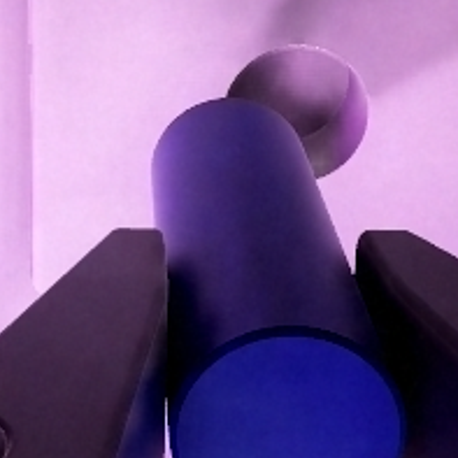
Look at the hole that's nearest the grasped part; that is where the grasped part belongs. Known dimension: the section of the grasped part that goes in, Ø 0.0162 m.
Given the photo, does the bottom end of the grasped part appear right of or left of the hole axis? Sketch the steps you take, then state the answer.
Leading end at [228, 169], hole at [295, 115]
Gap along the axis ≈ 16.9 mm
Pushed straight in, it lands at [217, 114]
Its miss has a component of 75.1 px left
Scale that way ≈ 8.62 px/mm
Offset = 75.1 / 8.62 = 8.7 mm
Final answer: Left
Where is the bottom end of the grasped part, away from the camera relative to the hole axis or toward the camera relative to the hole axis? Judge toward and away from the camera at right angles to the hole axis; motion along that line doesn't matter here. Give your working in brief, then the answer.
Leading end at [228, 169], hole at [295, 115]
Gap along the axis ≈ 16.9 mm
Pushed straight in, it lands at [217, 114]
Its miss has a component of 21.1 px toward the camera
Scale that way ≈ 8.09 px/mm
Offset = 21.1 / 8.09 = 2.6 mm
Final answer: Toward
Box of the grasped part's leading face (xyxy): [150, 96, 305, 240]
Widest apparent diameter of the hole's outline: 144 px
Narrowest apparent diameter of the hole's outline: 135 px
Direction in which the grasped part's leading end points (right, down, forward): [-0.01, -0.27, 0.96]
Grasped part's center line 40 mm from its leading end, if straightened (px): [267, 373]
